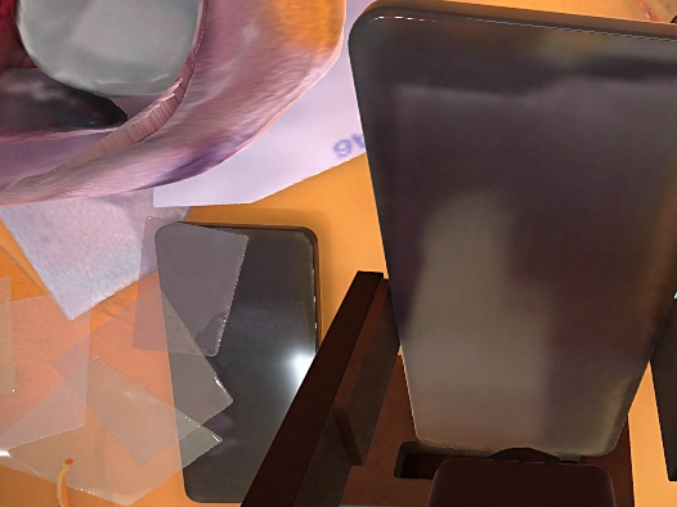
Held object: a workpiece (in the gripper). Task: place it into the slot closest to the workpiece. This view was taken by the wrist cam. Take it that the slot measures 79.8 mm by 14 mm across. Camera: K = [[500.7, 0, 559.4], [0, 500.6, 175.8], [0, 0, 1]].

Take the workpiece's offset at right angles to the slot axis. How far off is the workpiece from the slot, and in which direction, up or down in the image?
1.5 mm up
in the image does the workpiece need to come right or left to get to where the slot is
left
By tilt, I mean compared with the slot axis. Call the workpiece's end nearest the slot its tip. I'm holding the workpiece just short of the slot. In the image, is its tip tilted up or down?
Down
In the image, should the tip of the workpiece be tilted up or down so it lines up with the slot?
up
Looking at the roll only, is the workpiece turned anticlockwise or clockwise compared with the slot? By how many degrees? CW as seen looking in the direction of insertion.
0 degrees
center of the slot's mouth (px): [492, 463]
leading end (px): [516, 441]
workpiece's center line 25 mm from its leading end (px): [519, 410]
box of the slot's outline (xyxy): [392, 440, 586, 487]
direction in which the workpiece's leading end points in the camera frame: [-0.10, 0.77, 0.63]
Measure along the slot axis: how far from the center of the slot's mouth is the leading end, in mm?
Hard to tell from nearly end-on: probably 2 to 28 mm. A look from the side would help.
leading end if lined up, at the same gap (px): [493, 444]
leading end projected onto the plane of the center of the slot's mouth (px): [514, 460]
